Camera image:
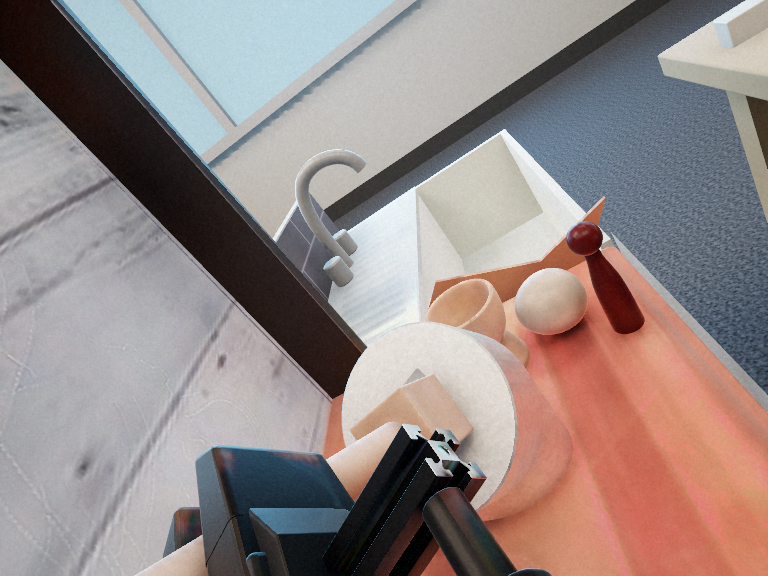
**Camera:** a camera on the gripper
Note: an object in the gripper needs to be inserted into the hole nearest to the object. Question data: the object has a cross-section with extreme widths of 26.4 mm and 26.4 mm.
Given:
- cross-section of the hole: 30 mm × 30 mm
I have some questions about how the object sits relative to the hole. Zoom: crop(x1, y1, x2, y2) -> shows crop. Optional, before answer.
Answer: crop(250, 240, 580, 570)
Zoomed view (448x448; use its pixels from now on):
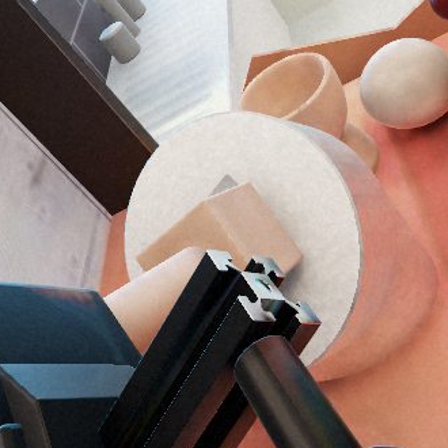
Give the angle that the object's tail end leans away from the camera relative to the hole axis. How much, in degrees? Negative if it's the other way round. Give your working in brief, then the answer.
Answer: Leading end at [244, 242]
50 mm back along its center line: [165, 294]
If it were straight, that would be at [147, 253]
The difference has a component of 11.5 px closer to the camera
At about 3.64 px/mm, that's 11.5 / 3.64 = 3.2 mm
Its tail end leans asin(3.2 / 50) = 4° that way, so its leading end points farther from the camera
Final answer: -4
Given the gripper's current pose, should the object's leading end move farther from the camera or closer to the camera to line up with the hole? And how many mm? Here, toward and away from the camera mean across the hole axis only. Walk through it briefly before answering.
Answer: Leading end at [244, 242], hole at [230, 242]
Gap along the axis ≈ 5.0 mm
Pushed straight in, it lands at [251, 241]
Its miss has a component of 21.1 px closer to the camera
Scale that way ≈ 2.94 px/mm
Offset = 21.1 / 2.94 = 7.2 mm
Final answer: farther, 7.2 mm
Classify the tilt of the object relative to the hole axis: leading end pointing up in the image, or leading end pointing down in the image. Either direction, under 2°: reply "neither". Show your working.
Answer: Leading end at [244, 242]
50 mm back along its center line: [165, 294]
If it were straight, that would be at [147, 253]
The difference has a component of 41.8 px down in the image
At about 4.6 px/mm, that's 41.8 / 4.6 = 9.1 mm
Its tail end leans asin(9.1 / 50) = 10° that way, so its leading end points up in the image
Final answer: up
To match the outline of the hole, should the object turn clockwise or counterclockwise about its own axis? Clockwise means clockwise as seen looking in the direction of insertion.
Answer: counterclockwise
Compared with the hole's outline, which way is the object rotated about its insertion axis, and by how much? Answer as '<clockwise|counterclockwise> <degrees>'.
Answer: clockwise 13
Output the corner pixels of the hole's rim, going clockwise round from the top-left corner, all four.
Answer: [226, 172], [295, 242], [233, 316], [171, 243]
